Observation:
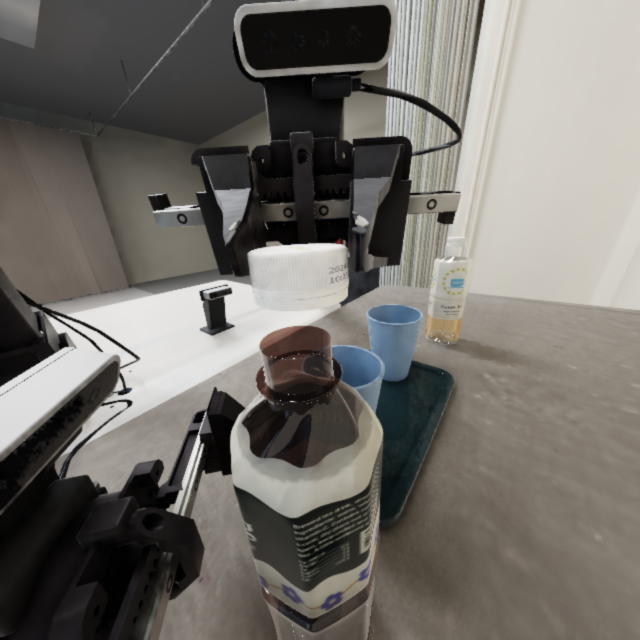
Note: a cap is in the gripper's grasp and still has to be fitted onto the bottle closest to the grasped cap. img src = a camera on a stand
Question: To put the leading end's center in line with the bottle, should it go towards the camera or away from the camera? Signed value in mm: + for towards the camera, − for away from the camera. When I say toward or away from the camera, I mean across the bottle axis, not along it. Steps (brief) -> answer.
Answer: Leading end at [301, 295], bottle at [295, 339]
Gap along the axis ≈ 14.6 mm
Pushed straight on, it lands at [305, 336]
Its miss has a component of 2.3 px away from the camera
Scale that way ≈ 1.27 px/mm
Offset = 2.3 / 1.27 = 1.8 mm
So: 1.8
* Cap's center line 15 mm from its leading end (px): [297, 248]
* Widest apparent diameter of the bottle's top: 73 px
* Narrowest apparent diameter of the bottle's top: 33 px
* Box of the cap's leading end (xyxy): [254, 284, 347, 311]
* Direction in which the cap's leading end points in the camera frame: [0.05, 0.93, 0.37]
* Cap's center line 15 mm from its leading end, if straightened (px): [297, 248]
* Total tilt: 0°
